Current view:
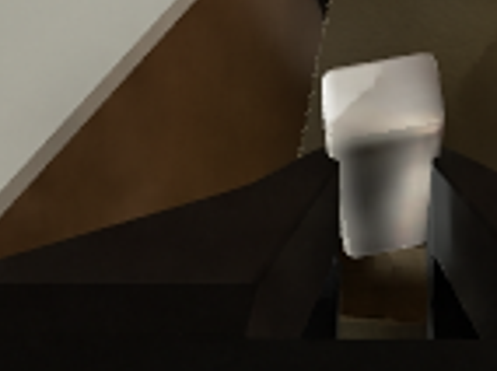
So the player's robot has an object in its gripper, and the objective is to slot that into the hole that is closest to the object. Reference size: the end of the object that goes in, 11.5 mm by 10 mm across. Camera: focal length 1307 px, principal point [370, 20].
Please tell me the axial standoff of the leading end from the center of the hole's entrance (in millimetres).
7
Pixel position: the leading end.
[379, 223]
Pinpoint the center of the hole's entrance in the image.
[379, 280]
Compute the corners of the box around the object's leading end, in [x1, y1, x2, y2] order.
[340, 187, 418, 261]
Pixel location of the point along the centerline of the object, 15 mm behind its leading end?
[379, 154]
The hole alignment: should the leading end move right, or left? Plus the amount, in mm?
0 mm
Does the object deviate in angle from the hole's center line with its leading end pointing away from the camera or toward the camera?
Away
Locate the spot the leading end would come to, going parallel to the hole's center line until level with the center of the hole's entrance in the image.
[380, 258]
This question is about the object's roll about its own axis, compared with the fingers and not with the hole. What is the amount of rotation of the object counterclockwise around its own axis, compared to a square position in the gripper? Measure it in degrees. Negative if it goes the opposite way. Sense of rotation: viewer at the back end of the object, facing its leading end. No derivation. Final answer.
6
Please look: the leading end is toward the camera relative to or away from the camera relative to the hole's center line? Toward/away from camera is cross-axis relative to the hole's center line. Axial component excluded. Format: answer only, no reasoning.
Away
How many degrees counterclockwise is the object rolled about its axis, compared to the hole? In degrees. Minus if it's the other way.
12
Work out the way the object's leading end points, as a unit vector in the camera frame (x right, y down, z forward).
[0.01, 0.62, 0.78]
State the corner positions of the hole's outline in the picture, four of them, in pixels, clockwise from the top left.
[334, 240], [433, 248], [426, 323], [323, 314]
